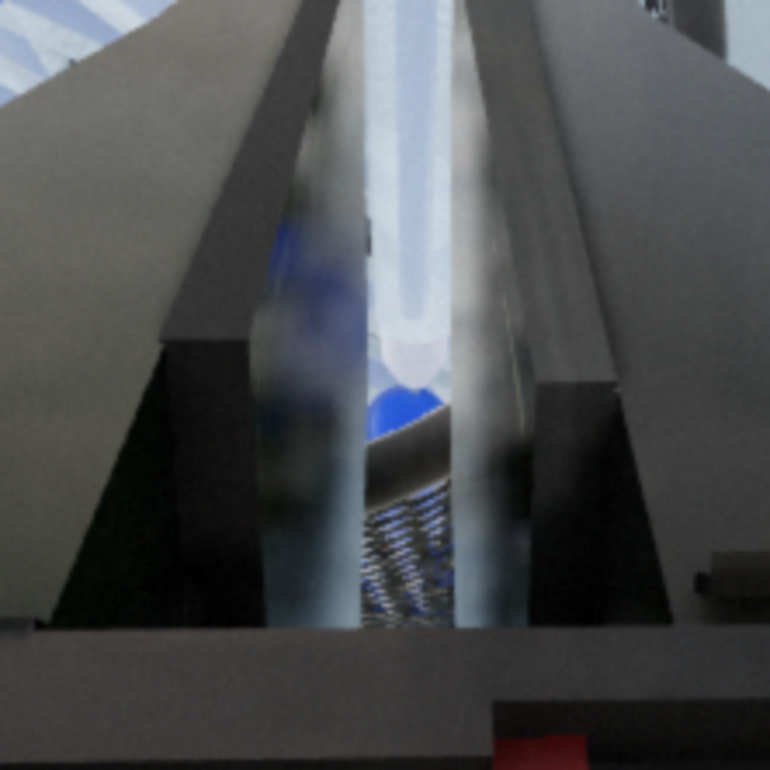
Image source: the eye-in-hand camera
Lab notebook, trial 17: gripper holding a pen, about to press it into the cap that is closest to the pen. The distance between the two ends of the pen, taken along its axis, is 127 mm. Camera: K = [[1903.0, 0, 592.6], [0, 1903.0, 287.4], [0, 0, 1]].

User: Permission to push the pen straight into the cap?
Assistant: Not yet. Move the pen 3 mm closer to the camera. Then guide it straight in.
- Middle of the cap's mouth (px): [406, 426]
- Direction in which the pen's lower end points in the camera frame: [-0.09, 0.38, 0.92]
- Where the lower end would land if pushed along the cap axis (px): [414, 400]
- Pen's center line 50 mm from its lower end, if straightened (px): [412, 188]
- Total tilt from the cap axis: 0°
